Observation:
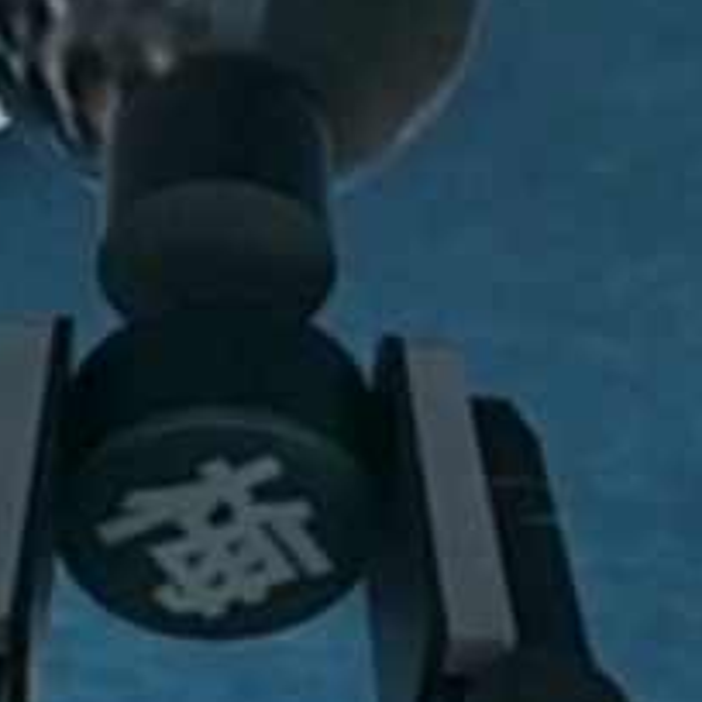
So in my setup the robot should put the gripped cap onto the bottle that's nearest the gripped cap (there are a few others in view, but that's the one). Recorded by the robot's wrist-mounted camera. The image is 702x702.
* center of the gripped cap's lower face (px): [218, 417]
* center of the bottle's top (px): [217, 270]
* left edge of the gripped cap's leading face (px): [63, 416]
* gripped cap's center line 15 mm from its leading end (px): [218, 538]
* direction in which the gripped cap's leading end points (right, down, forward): [-0.03, -0.52, 0.86]
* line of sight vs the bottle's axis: 45.4°
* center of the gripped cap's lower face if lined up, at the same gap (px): [215, 364]
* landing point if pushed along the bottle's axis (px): [220, 322]
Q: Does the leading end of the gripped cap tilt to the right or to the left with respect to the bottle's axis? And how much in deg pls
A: left, 0.5°
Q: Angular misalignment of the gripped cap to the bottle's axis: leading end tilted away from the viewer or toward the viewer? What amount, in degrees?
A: away, 6.1°
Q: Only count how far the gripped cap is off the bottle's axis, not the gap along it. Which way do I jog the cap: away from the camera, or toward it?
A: toward
